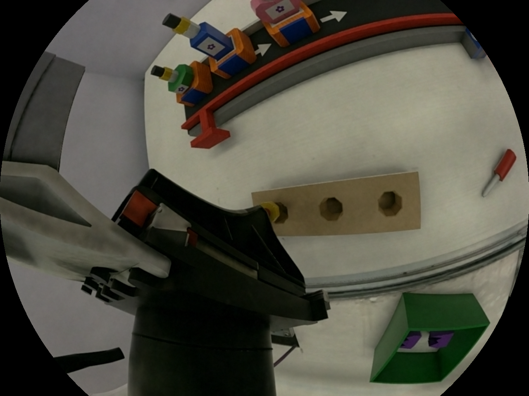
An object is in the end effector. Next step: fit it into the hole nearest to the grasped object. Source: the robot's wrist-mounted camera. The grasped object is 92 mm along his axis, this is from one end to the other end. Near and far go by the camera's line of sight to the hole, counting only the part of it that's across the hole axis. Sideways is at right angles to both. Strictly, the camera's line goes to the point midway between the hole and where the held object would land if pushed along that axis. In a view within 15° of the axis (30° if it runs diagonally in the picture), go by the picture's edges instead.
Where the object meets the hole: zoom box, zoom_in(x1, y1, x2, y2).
zoom_in(220, 160, 320, 260)
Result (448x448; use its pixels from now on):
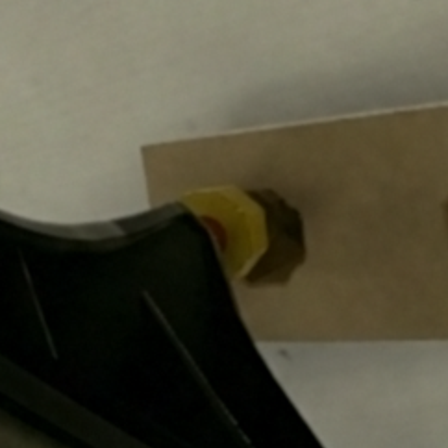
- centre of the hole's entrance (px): [259, 239]
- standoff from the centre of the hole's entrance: 0.4 cm
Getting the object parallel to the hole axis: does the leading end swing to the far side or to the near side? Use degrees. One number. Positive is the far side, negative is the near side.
-10
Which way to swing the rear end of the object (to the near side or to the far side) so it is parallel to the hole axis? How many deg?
far side, 10°
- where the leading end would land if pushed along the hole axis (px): [252, 219]
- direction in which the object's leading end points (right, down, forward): [0.35, -0.07, 0.93]
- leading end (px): [245, 222]
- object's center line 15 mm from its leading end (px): [226, 230]
